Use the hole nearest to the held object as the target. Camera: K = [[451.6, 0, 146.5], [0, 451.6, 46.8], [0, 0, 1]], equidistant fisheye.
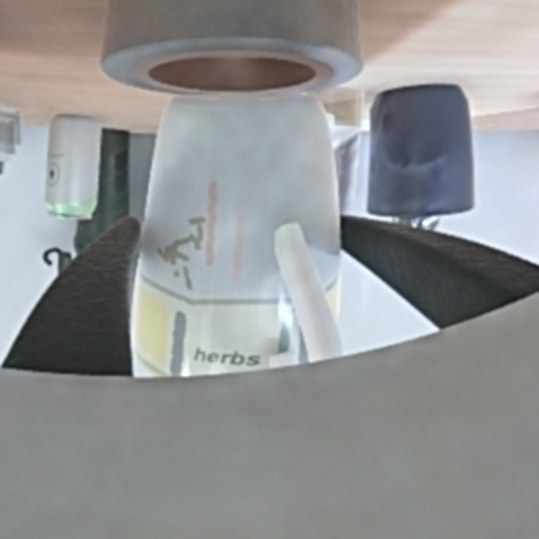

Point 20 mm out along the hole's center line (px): (231, 136)
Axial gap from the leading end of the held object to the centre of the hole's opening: 7.7 mm
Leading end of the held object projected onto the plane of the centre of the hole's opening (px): (244, 72)
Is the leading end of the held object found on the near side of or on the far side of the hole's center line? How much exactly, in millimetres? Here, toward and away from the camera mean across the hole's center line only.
Hard to tell from this view: somewhere between 9.0 mm to the near side and 3.0 mm to the far side. I'd look again from closer, or from another side.
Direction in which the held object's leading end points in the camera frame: [0.00, -1.00, 0.07]
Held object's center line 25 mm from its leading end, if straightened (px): (243, 175)
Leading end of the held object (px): (244, 96)
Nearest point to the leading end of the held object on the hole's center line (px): (231, 99)
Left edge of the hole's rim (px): (149, 76)
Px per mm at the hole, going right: 3.0
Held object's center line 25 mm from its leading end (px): (243, 173)
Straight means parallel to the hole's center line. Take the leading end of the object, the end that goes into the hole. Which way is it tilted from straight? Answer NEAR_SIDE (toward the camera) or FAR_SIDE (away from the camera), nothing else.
NEAR_SIDE
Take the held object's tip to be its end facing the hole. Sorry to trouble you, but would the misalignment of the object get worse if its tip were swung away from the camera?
No
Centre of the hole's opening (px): (232, 77)
